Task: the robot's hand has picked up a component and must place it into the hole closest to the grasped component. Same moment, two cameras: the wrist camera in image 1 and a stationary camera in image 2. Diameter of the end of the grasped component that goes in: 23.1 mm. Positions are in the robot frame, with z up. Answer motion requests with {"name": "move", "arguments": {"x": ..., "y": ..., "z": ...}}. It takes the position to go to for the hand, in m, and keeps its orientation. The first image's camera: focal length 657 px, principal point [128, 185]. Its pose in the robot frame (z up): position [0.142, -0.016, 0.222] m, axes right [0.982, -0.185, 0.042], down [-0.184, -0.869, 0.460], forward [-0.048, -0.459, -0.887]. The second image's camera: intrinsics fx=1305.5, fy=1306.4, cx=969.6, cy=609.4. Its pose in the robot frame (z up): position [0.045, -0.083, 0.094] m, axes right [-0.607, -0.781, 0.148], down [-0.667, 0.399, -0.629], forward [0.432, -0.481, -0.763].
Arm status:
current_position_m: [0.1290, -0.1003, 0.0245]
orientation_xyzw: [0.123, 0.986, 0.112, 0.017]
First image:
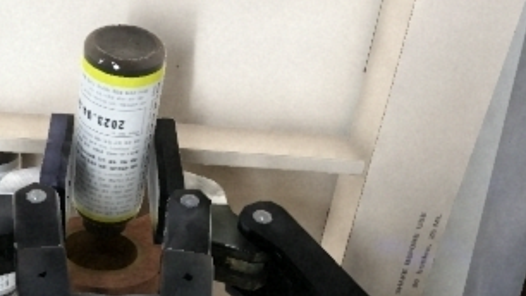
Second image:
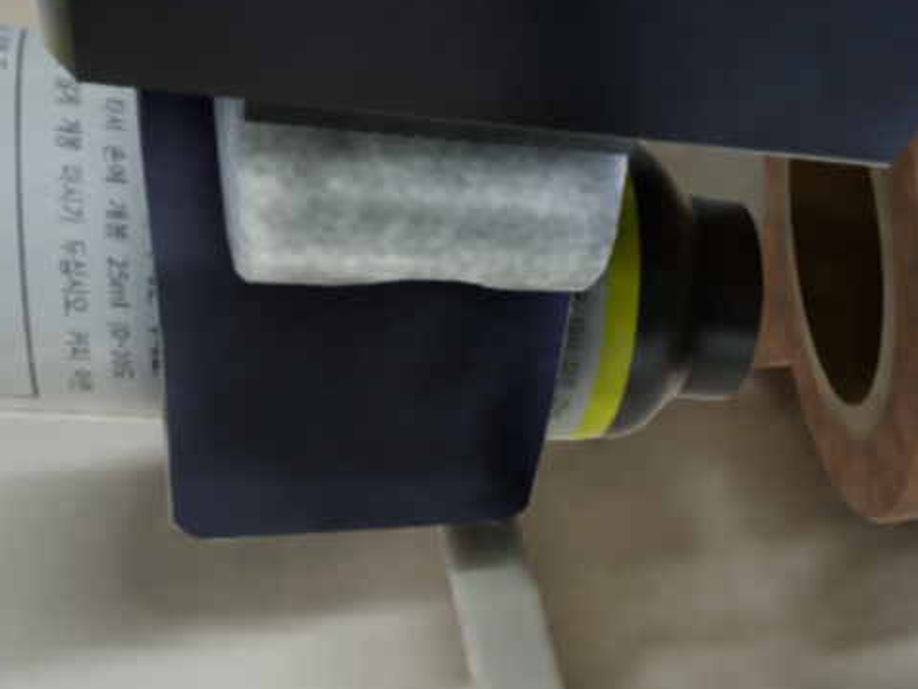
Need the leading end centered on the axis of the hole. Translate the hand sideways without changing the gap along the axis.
{"name": "move", "arguments": {"x": 0.1284, "y": -0.1001, "z": 0.0297}}
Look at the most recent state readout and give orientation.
[0.123, 0.986, 0.112, 0.017]
